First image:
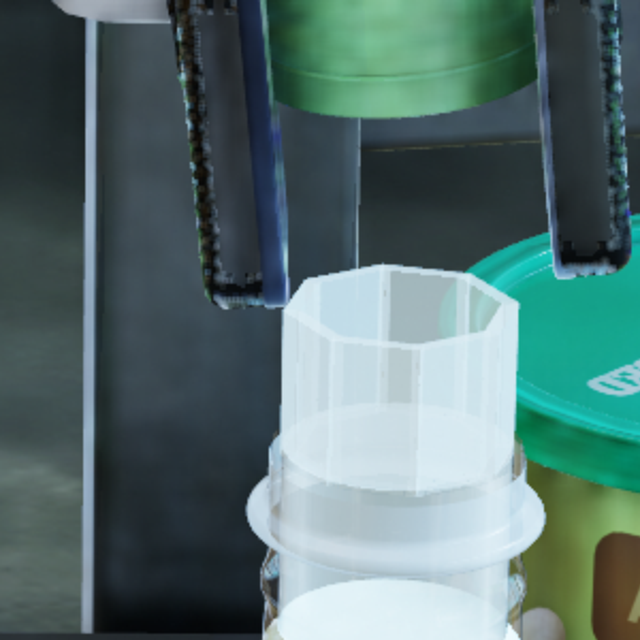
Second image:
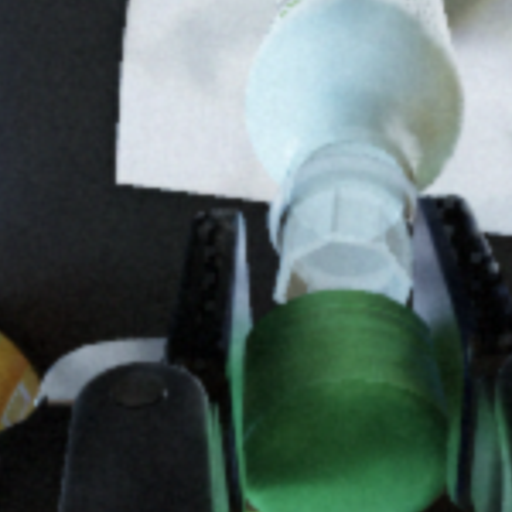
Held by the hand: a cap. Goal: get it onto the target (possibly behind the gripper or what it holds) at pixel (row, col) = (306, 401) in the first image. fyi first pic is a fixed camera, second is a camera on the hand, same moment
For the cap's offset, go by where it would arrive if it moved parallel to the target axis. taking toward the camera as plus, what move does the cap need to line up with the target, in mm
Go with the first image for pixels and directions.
-4 mm
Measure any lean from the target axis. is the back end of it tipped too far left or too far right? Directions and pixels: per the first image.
left
